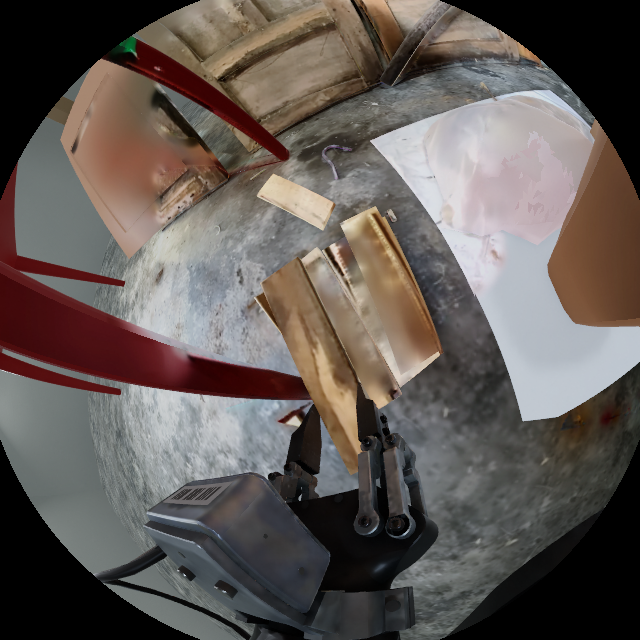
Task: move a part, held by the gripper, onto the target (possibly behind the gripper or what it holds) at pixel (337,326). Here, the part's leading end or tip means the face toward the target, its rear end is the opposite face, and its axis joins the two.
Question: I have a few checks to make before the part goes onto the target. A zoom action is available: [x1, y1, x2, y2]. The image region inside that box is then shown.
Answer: [180, 180, 550, 550]
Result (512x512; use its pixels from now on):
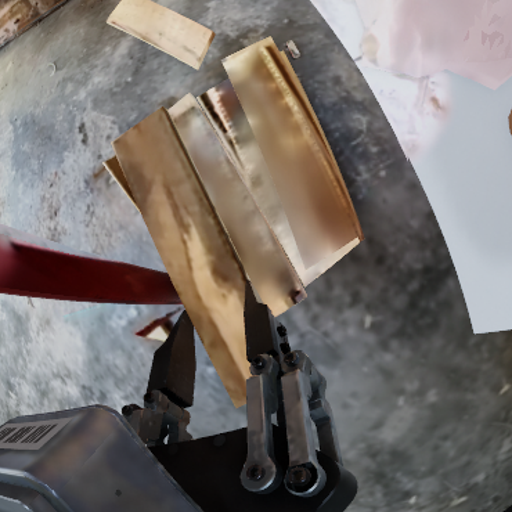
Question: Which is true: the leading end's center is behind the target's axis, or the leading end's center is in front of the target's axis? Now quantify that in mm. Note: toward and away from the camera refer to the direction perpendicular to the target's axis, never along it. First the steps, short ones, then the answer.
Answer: Leading end at [202, 253], target at [217, 202]
Gap along the axis ≈ 68.8 mm
Pushed straight on, it lands at [238, 251]
Its miss has a component of 29.3 px toward the viewer
Scale that way ≈ 1.17 px/mm
Offset = 29.3 / 1.17 = 25.0 mm
Answer: 25.0 mm in front
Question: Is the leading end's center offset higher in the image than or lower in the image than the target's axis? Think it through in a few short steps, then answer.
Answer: Leading end at [202, 253], target at [217, 202]
Gap along the axis ≈ 68.8 mm
Pushed straight on, it lands at [238, 251]
Its miss has a component of 45.0 px toward the bottom of the picture
Scale that way ≈ 1.25 px/mm
Offset = 45.0 / 1.25 = 36.0 mm
Answer: Lower
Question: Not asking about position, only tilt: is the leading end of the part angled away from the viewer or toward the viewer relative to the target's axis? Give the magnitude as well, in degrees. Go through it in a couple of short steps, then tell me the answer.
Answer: Leading end at [202, 253]
10 mm back along its center line: [195, 254]
If it were straight, that would be at [194, 253]
The difference has a component of 1.1 px toward the viewer
At about 1.62 px/mm, that's 1.1 / 1.62 = 0.7 mm
Its rear end leans asin(0.7 / 10) = 4° that way, so its leading end points away from the viewer
Answer: 4 degrees away
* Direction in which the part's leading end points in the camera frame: [0.38, 0.12, 0.92]
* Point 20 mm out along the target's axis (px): [207, 199]
